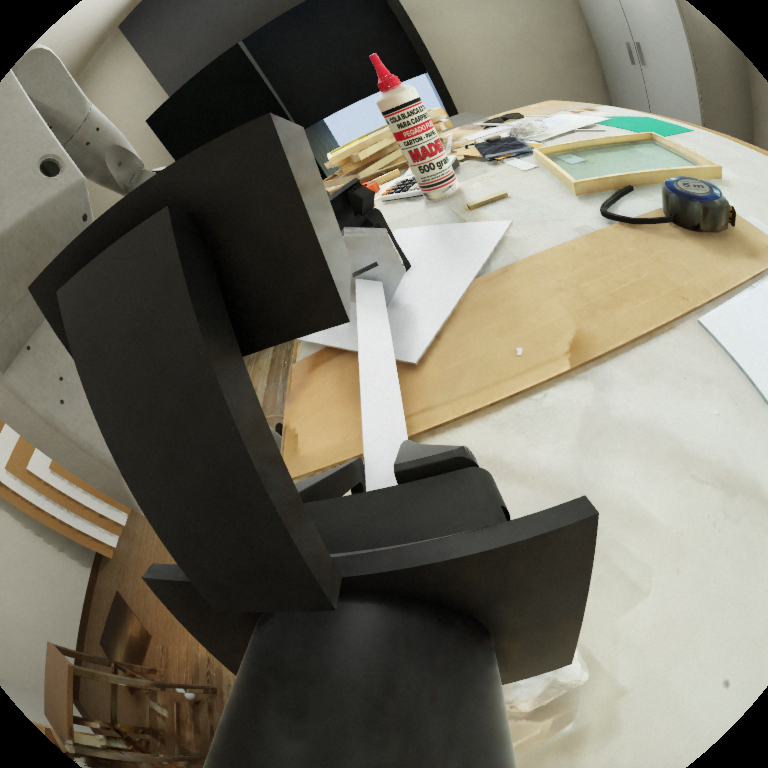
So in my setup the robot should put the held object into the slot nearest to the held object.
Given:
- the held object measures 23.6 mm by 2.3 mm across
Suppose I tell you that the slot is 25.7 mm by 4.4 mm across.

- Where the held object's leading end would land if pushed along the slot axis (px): [368, 279]

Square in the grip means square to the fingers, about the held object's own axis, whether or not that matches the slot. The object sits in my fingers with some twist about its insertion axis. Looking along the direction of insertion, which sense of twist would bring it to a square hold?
Counterclockwise

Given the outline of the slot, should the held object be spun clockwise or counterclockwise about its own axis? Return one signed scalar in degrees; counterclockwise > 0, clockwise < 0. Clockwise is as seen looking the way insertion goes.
36
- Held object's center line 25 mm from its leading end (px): [370, 295]
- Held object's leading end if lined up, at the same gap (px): [364, 271]
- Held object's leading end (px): [368, 281]

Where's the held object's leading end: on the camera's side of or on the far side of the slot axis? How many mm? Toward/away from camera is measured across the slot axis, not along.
10 mm to the far side
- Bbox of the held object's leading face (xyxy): [355, 278, 382, 284]

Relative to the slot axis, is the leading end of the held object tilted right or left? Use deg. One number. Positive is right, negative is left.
1
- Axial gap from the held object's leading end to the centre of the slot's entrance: 3 mm
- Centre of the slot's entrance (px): [364, 269]
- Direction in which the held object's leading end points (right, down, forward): [-0.09, -0.72, 0.69]
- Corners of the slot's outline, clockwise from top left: [350, 274], [376, 261], [378, 265], [352, 278]
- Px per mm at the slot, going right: 1.1
